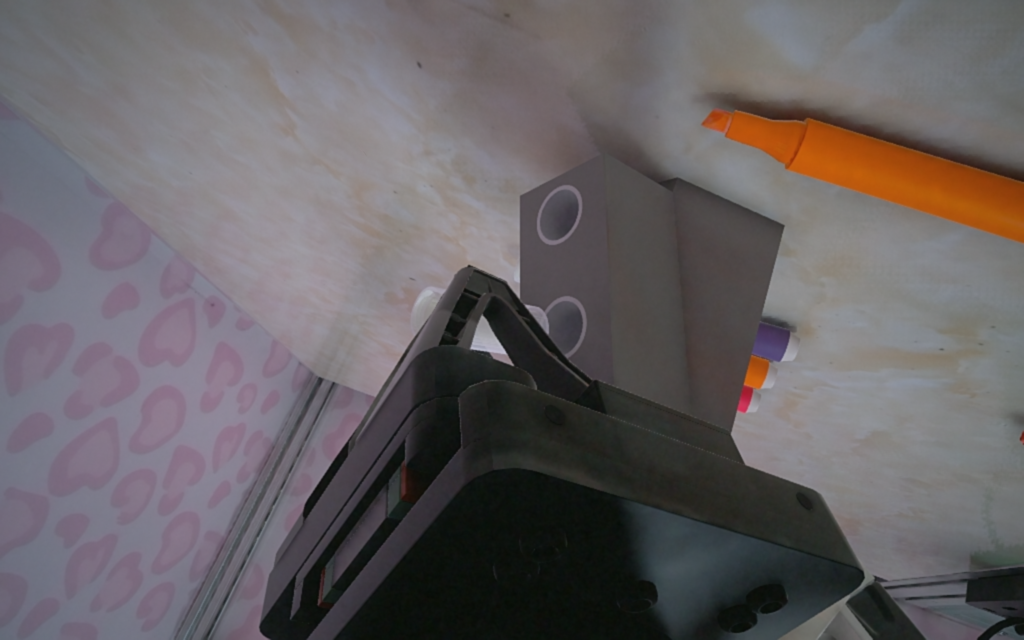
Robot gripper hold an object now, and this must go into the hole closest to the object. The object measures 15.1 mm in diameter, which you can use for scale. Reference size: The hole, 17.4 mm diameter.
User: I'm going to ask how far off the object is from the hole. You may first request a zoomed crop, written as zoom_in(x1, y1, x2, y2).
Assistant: zoom_in(390, 250, 630, 490)
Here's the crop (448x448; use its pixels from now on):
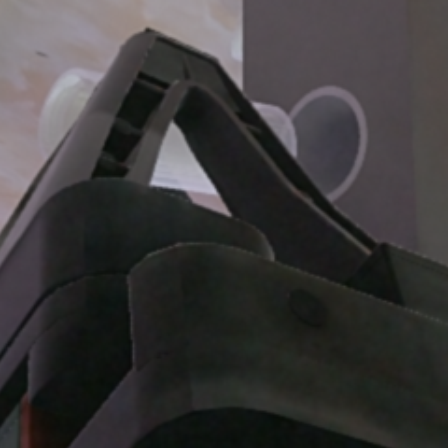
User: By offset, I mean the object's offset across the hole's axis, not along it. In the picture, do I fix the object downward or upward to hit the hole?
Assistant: Fix it upward in the picture.
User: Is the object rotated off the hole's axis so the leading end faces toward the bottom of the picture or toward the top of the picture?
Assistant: up
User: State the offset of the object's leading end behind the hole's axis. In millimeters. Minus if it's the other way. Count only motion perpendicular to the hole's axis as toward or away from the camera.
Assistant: -2.4
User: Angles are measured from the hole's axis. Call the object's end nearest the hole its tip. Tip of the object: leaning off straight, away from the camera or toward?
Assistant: Toward
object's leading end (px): (264, 153)
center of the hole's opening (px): (320, 145)
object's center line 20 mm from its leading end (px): (161, 136)
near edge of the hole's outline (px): (357, 156)
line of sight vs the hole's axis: 45°
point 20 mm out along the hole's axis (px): (232, 120)
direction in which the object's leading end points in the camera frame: [0.78, 0.13, 0.62]
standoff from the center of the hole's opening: 13.8 mm
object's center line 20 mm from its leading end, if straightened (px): (167, 126)
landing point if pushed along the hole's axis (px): (324, 169)
